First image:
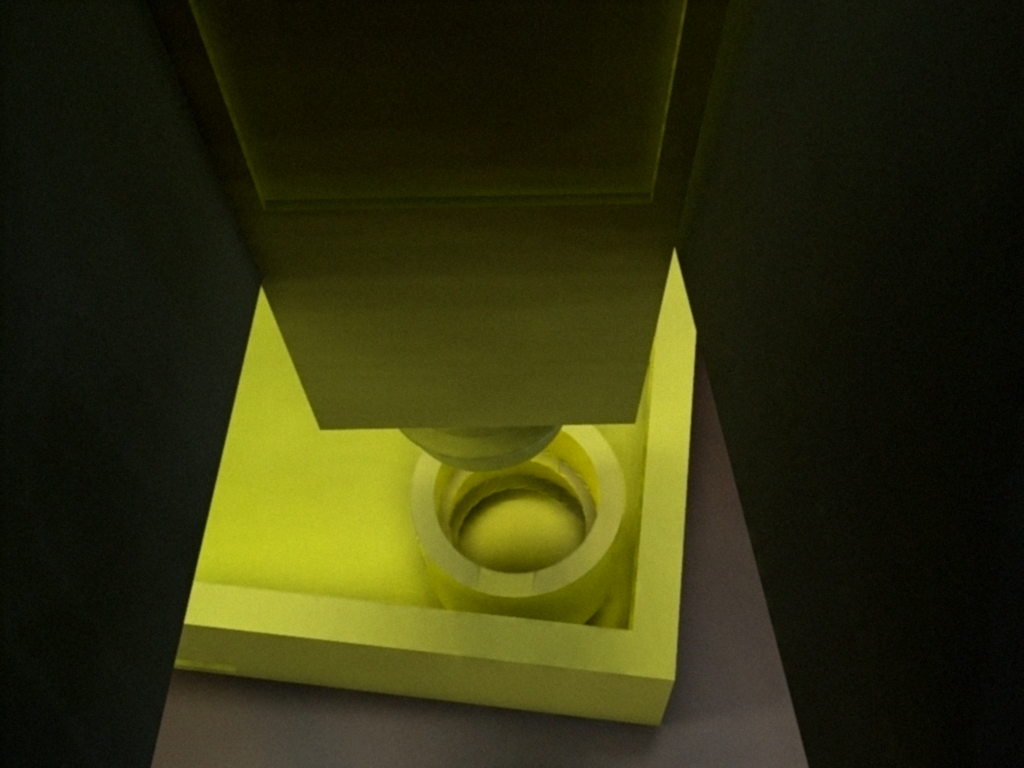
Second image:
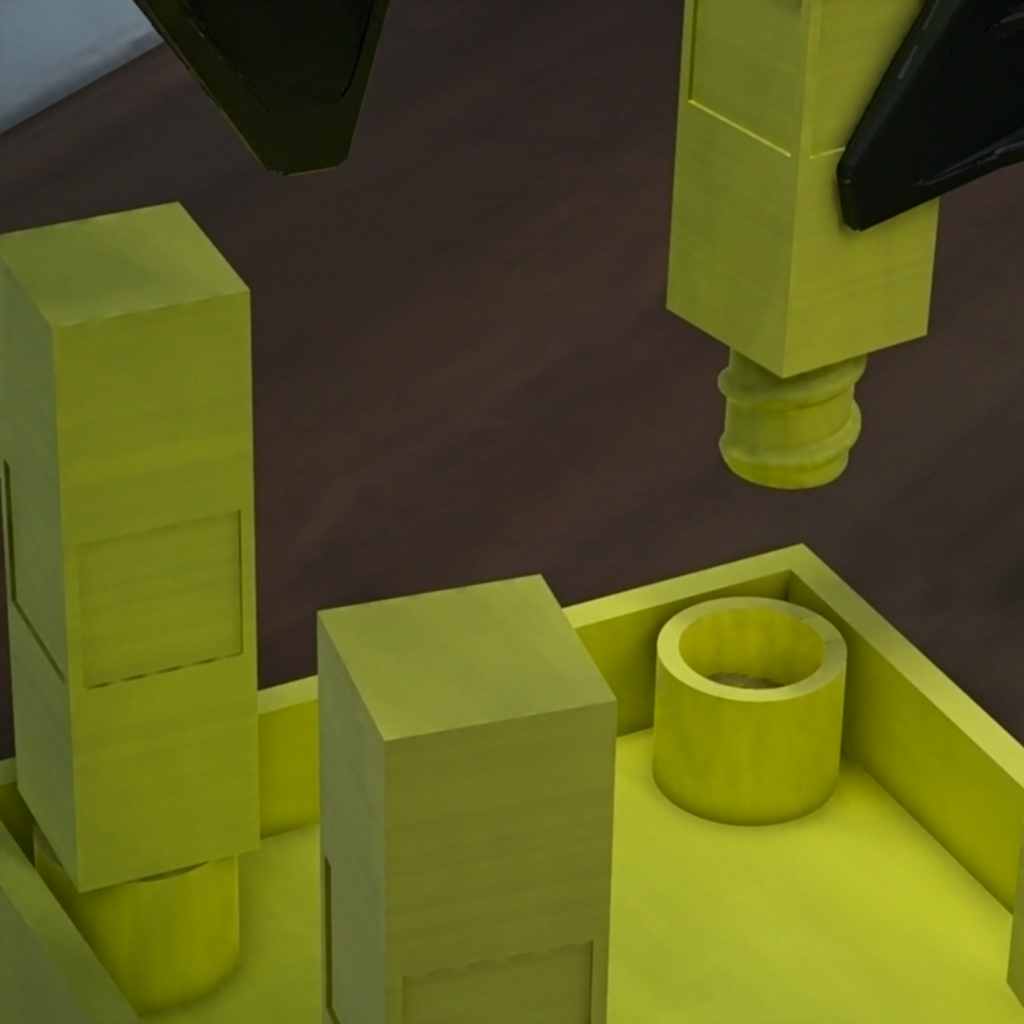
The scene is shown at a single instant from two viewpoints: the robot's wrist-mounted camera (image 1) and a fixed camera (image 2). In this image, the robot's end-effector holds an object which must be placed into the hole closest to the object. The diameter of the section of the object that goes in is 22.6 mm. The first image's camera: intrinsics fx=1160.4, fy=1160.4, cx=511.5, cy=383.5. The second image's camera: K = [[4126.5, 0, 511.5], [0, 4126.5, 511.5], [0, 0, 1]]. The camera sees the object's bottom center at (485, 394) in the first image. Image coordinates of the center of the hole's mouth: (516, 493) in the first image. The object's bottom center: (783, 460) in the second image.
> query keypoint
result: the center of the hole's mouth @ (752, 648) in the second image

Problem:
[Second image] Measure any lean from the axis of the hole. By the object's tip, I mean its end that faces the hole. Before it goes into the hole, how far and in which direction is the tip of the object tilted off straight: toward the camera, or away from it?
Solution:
3° toward the camera

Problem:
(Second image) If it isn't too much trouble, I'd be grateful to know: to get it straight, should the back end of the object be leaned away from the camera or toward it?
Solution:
Toward

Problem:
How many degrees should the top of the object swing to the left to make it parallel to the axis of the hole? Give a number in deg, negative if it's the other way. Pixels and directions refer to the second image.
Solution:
1

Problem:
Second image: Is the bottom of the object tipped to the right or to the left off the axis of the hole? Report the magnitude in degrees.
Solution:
Left, 1 deg
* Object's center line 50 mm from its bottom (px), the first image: (467, 135)
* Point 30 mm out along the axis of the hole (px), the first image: (507, 401)
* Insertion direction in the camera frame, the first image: [0.04, 0.47, 0.88]
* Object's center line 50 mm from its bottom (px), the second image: (805, 180)
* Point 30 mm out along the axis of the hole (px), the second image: (760, 496)
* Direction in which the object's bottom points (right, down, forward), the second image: [-0.04, 0.88, 0.48]
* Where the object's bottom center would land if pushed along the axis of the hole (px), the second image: (772, 649)
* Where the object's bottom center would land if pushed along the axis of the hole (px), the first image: (501, 510)

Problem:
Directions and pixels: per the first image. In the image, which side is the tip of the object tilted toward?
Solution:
Left

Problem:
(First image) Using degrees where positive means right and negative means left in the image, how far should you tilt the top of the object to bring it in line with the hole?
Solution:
-2°
